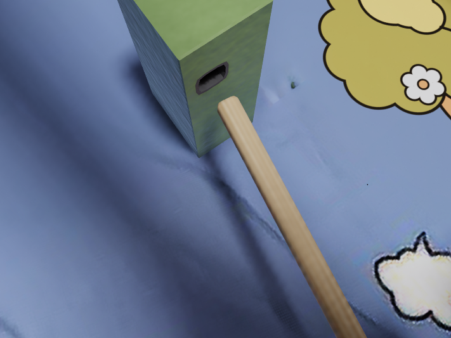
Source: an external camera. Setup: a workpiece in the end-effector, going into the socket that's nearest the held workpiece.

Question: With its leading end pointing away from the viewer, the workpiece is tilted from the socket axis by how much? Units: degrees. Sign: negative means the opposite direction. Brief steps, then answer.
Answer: If it were straight, the workpiece would be seen about 71° from end-on
It's seen about 73° from end-on
Its rear end leans 73 - 71 = 2° away from the viewer, so its leading end points toward the viewer
=> -2
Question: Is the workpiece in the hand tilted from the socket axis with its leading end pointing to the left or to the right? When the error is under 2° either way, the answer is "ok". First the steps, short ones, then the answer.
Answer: Leading end at (226, 102)
50 mm back along its center line: (315, 269)
If it were straight, that would be at (341, 254)
The difference has a component of 30.5 px to the left
At about 4.0 px/mm, that's 30.5 / 4.0 = 7.6 mm
Its rear end leans asin(7.6 / 50) = 9° that way, so its leading end points to the right
=> right
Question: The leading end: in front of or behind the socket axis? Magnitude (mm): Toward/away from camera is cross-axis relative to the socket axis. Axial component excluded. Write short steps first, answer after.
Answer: Leading end at (226, 102), socket at (212, 78)
Gap along the axis ≈ 6.5 mm
Pushed straight in, it lands at (212, 84)
Its miss has a component of 4.5 px away from the viewer
Scale that way ≈ 1.37 px/mm
Offset = 4.5 / 1.37 = 3.3 mm
=> behind, 3.3 mm
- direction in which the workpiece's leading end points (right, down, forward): [-0.44, -0.88, 0.19]
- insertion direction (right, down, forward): [-0.56, -0.79, 0.24]
